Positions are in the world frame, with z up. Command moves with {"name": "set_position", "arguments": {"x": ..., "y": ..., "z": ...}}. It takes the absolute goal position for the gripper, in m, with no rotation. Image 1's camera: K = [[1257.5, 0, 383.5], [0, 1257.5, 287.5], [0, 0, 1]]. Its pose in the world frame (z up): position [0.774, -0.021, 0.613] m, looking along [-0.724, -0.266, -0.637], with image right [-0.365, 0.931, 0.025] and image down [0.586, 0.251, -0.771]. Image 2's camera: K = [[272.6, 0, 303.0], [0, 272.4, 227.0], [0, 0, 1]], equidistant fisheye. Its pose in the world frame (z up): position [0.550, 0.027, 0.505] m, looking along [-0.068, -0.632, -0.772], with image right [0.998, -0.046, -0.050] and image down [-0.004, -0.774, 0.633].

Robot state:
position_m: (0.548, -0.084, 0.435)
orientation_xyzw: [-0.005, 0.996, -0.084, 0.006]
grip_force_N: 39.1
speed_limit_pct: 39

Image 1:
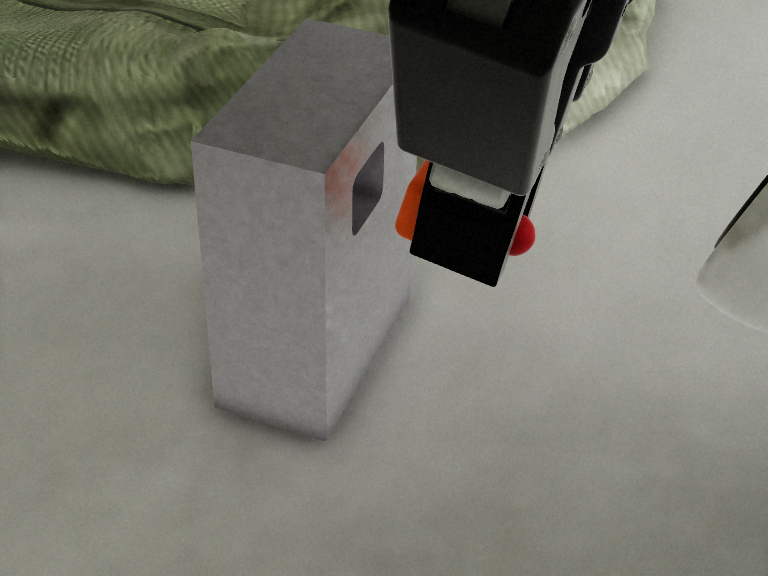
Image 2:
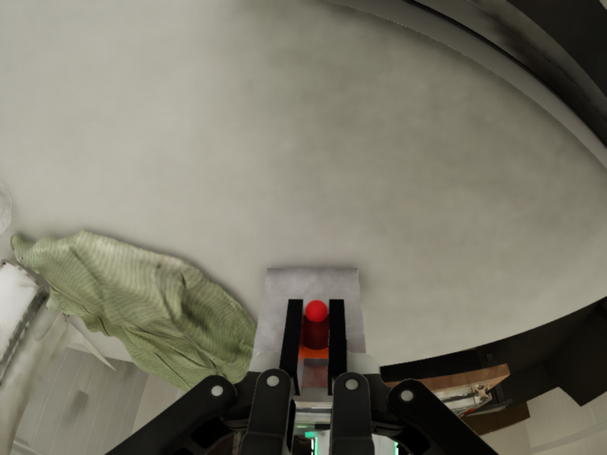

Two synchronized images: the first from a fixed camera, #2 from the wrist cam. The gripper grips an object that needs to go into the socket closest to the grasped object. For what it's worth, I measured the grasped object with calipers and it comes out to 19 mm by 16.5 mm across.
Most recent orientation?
[-0.005, 0.996, -0.084, 0.006]
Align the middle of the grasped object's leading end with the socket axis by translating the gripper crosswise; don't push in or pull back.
{"name": "set_position", "arguments": {"x": 0.548, "y": -0.084, "z": 0.432}}
